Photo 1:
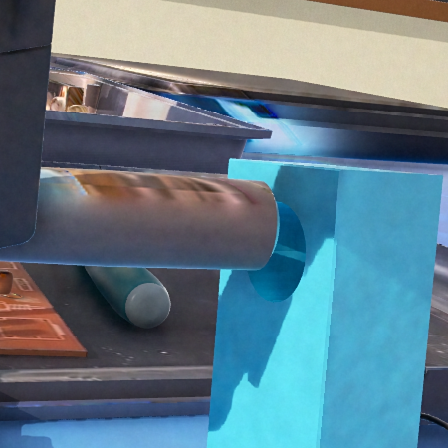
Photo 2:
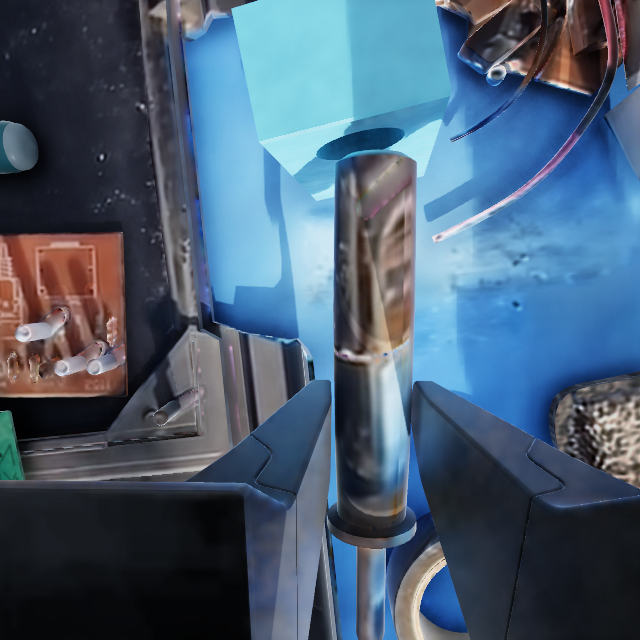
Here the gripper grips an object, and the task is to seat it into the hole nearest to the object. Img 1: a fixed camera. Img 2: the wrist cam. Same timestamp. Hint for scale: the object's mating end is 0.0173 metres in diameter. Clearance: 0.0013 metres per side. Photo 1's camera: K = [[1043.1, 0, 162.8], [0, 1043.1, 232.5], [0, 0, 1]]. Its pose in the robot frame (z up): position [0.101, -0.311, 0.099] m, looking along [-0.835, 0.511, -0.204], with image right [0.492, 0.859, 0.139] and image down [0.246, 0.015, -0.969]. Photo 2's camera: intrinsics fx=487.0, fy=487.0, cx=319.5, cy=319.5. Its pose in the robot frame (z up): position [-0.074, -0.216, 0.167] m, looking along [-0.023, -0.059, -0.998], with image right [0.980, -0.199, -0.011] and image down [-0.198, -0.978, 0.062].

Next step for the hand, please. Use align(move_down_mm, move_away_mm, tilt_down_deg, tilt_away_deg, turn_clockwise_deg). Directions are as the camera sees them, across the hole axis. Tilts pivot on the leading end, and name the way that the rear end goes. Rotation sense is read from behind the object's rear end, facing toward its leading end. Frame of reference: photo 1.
align(5.0, 3.3, 1, -12, 0)
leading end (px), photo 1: (264, 225)
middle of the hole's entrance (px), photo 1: (274, 251)
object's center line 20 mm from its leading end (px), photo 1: (167, 221)
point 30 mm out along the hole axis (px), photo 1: (142, 250)
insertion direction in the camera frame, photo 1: [0.86, 0.02, 0.51]
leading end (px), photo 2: (375, 157)
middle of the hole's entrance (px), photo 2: (360, 145)
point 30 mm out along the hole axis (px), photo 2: (386, 278)
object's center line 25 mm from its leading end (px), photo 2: (374, 276)
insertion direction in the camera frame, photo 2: [-0.20, -0.98, -0.06]
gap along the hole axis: 5 mm
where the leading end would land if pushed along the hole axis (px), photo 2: (371, 135)
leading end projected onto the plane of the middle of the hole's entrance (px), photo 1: (284, 226)
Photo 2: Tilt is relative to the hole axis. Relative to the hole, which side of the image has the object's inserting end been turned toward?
Right
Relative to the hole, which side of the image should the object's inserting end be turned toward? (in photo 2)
Left
